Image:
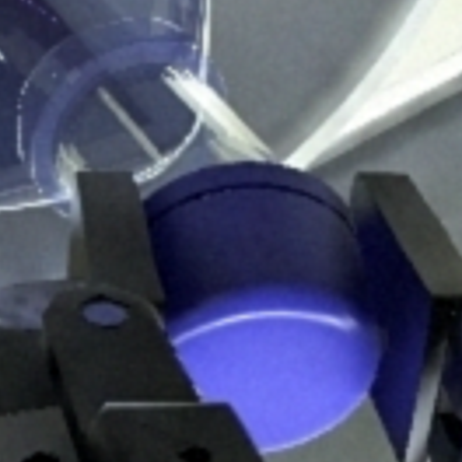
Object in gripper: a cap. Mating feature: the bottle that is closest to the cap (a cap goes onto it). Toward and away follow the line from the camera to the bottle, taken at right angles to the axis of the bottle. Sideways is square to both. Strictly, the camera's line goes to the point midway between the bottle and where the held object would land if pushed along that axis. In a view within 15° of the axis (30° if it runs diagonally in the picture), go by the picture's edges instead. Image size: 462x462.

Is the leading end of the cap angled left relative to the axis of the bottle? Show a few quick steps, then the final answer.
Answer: Leading end at (236, 253)
20 mm back along its center line: (255, 370)
If it were straight, that would be at (316, 350)
The difference has a component of 60.0 px left
At about 8.37 px/mm, that's 60.0 / 8.37 = 7.2 mm
Its back end leans asin(7.2 / 20) = 21° that way, so its leading end points right
So: No
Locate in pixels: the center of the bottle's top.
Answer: (200, 216)
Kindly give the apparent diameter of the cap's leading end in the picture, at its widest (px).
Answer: 241 px
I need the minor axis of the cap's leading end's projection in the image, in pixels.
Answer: 170 px
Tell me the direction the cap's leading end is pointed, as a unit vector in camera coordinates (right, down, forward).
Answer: [0.01, -0.63, 0.78]
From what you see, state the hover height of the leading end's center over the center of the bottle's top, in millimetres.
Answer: 10.8 mm
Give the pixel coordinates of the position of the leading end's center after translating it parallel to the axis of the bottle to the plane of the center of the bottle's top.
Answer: (197, 206)
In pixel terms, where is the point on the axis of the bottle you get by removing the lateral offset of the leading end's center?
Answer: (239, 263)
